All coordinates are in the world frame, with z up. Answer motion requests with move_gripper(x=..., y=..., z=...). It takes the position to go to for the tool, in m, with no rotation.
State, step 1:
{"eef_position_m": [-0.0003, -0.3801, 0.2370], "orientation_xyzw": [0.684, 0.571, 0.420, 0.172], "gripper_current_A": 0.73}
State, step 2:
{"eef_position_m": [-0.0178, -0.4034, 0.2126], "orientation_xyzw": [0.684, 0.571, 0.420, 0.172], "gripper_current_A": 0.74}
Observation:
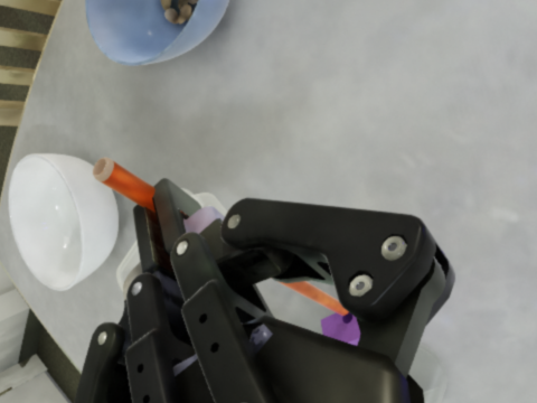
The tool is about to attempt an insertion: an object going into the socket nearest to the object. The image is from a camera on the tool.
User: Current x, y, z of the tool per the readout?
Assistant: [-0.0178, -0.4034, 0.2126]
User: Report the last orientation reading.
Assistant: [0.684, 0.571, 0.420, 0.172]
